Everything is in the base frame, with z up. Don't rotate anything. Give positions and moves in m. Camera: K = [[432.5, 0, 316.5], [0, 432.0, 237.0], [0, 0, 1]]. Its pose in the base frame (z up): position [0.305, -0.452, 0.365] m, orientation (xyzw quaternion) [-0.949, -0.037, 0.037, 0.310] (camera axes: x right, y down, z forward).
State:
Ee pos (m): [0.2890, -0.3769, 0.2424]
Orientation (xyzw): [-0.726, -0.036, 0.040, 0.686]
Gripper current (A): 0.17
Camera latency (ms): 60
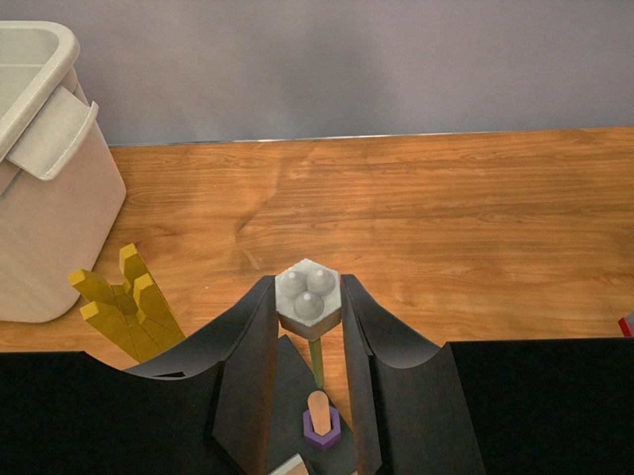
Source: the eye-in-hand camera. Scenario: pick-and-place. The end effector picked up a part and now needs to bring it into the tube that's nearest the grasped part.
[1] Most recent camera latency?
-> 60 ms
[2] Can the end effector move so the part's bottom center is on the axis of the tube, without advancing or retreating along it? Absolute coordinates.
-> [0.2868, -0.3797, 0.2424]
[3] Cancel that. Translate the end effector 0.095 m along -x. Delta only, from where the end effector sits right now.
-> [-0.0950, 0.0000, 0.0000]
